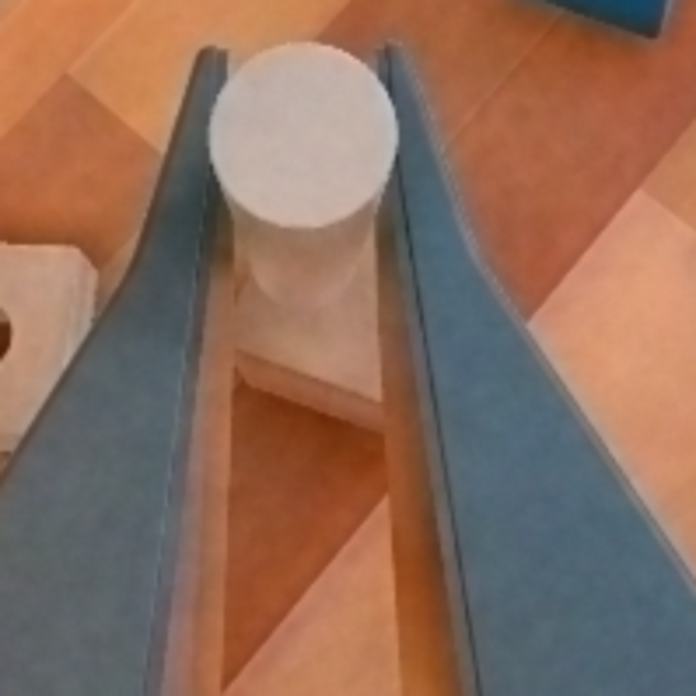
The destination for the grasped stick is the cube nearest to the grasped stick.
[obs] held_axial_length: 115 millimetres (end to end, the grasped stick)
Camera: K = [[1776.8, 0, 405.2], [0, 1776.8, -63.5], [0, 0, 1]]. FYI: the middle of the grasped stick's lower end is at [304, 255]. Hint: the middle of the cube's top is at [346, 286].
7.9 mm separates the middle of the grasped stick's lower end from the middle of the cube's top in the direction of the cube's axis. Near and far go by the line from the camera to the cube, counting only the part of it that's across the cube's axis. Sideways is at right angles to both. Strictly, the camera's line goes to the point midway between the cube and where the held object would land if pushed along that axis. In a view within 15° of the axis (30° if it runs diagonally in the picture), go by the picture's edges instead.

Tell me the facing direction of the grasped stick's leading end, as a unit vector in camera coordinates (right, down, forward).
[-0.04, 0.27, 0.96]
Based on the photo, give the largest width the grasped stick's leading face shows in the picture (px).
109 px
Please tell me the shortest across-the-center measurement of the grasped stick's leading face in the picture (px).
106 px
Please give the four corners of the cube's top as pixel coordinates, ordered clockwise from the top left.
[289, 166], [472, 229], [406, 413], [217, 344]
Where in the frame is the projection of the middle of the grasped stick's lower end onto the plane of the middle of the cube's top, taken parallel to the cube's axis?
[309, 269]
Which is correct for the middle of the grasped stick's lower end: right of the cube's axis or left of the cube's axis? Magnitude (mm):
Left, 4.2 mm
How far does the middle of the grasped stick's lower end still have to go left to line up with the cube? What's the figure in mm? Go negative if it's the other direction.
-4.2
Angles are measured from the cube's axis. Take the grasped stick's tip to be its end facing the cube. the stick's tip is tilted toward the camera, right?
no
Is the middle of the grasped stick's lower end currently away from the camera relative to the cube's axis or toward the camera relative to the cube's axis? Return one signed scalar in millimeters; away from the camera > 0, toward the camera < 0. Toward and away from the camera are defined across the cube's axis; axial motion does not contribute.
4.3
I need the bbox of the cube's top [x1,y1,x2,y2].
[217, 166, 472, 413]
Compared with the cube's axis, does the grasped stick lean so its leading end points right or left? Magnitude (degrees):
Left, 2 degrees
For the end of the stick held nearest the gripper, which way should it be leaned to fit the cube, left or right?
left
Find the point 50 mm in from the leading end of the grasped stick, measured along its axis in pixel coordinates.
[299, 212]
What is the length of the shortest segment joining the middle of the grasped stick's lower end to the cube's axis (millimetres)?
6.0 mm
